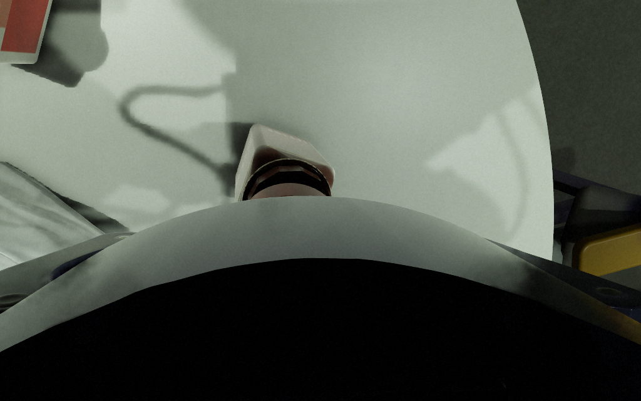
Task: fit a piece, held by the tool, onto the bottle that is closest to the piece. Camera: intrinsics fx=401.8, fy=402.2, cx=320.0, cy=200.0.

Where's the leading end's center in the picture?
[289, 232]
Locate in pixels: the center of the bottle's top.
[290, 212]
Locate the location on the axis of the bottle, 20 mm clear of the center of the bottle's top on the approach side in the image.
[296, 229]
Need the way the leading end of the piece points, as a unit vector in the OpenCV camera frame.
[-0.07, -0.37, 0.93]
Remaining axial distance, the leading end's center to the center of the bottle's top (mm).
10 mm
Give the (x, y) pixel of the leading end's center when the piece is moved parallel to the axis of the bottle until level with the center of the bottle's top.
[287, 223]
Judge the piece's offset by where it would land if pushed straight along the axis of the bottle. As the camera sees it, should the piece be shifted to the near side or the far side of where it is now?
the near side
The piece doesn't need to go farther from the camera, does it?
No, it doesn't.
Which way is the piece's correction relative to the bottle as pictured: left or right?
Right
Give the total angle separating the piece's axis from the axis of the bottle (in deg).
7 deg
